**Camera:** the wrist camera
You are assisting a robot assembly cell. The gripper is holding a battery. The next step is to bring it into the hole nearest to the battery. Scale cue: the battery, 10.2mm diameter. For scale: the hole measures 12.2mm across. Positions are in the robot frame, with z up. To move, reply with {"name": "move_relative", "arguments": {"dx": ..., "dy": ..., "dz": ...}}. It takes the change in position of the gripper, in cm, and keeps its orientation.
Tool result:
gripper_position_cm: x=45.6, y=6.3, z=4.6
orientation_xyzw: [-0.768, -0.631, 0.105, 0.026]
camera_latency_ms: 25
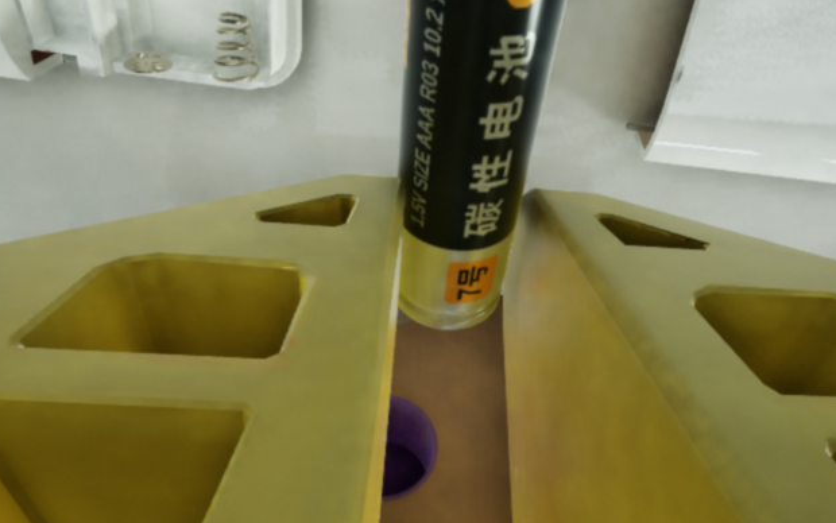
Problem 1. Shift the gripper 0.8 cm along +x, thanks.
{"name": "move_relative", "arguments": {"dx": 0.8, "dy": 0.0, "dz": 0.0}}
